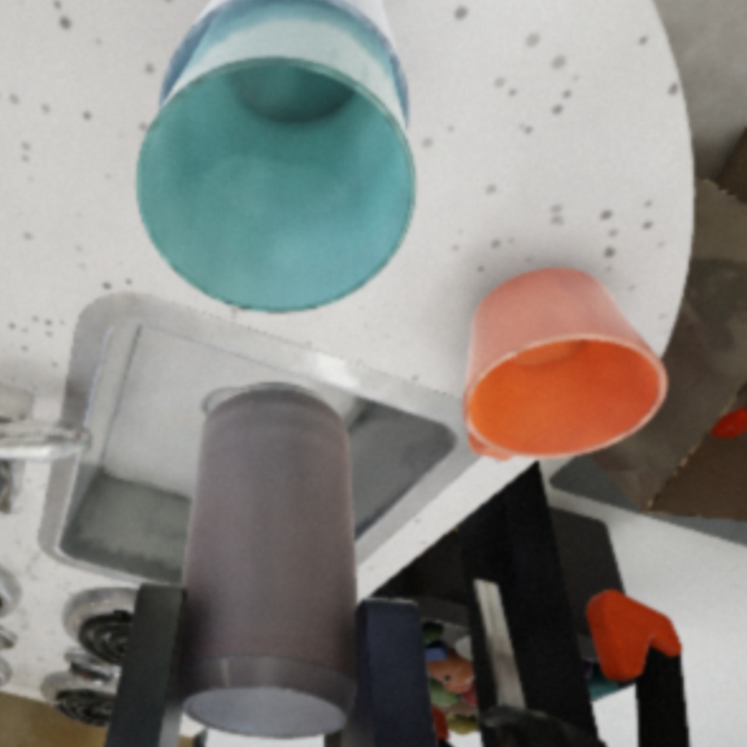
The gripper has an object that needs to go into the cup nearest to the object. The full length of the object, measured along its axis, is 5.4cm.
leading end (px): (274, 424)
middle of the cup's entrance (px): (271, 204)
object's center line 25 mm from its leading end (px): (270, 537)
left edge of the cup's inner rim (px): (142, 189)
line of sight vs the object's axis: 50°
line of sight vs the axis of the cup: 32°
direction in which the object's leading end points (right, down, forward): [0.08, -0.77, 0.63]
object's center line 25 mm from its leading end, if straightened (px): (260, 537)

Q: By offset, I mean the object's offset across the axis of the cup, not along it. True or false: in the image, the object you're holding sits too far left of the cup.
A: False

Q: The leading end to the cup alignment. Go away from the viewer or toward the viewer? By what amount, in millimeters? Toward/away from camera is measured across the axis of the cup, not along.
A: 34 mm toward

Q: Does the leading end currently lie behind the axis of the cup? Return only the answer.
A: yes

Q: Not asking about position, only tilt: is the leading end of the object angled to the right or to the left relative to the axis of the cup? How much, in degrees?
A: 4° left
